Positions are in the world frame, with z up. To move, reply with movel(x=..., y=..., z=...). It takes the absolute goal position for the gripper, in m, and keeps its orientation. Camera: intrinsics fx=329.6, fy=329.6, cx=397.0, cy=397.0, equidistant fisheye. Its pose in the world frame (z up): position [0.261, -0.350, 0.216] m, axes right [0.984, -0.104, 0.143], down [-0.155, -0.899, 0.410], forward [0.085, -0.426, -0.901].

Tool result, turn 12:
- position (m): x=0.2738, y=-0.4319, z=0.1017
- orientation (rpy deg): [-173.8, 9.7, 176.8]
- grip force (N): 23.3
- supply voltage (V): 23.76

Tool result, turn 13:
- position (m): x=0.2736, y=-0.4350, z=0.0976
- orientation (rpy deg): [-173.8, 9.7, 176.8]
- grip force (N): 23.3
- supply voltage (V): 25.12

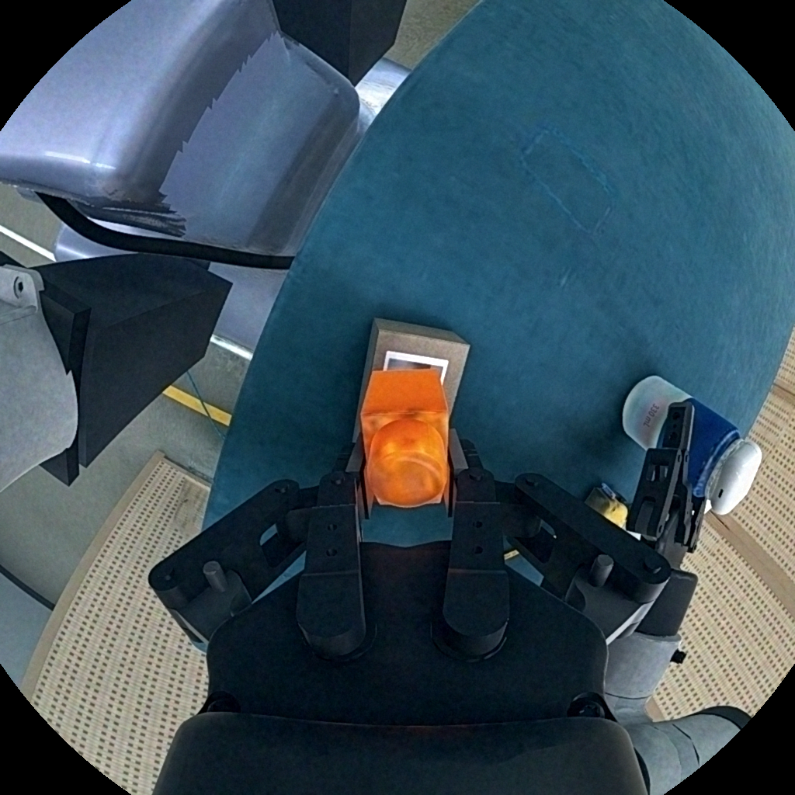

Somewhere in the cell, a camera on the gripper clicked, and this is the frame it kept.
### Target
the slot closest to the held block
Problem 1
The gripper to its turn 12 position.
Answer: movel(x=0.2738, y=-0.4319, z=0.1017)
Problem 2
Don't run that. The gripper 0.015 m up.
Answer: movel(x=0.2736, y=-0.4350, z=0.1126)
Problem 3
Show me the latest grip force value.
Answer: 23.3 N
